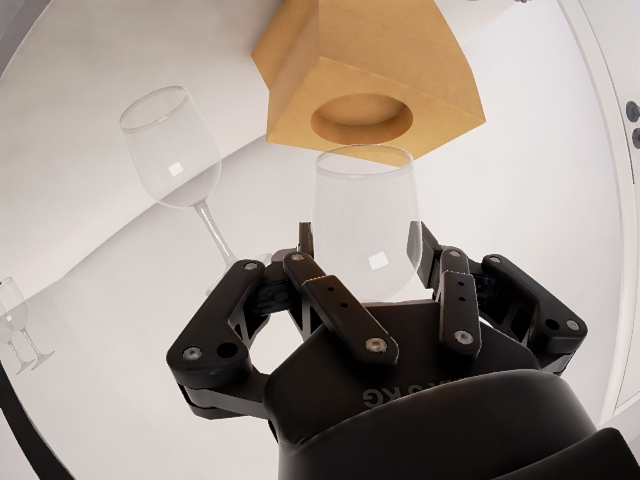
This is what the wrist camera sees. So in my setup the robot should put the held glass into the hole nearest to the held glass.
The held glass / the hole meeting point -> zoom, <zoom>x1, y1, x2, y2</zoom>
<zoom>220, 20, 530, 330</zoom>
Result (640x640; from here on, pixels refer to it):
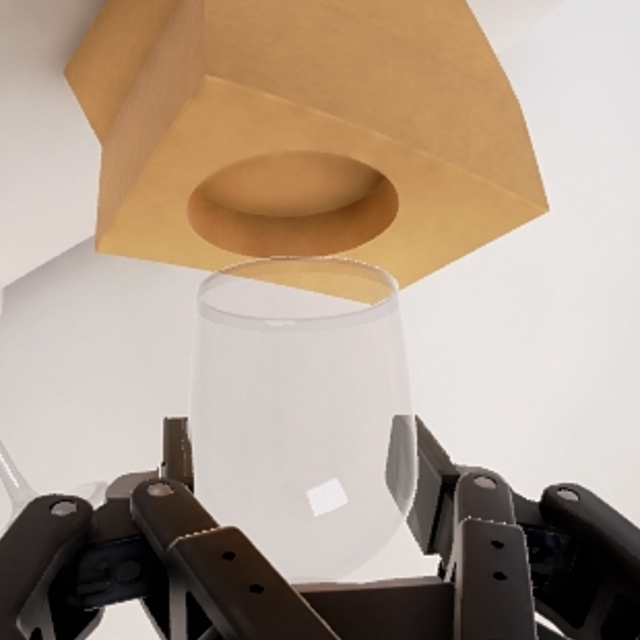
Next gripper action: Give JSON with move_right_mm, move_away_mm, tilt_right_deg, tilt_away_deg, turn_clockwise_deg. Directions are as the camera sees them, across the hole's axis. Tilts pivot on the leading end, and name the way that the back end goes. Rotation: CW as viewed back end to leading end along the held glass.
{"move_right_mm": 0.4, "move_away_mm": -5.8, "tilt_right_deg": 1, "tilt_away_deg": -6, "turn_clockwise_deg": 0}
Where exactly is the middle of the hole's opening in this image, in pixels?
(293, 212)
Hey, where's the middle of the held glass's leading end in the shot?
(297, 291)
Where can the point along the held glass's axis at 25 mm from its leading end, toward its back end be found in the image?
(300, 386)
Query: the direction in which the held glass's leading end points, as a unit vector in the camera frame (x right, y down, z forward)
[-0.01, -1.00, 0.06]
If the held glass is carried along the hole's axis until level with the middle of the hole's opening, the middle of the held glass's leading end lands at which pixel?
(292, 223)
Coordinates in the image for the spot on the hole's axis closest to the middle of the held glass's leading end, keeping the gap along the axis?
(298, 282)
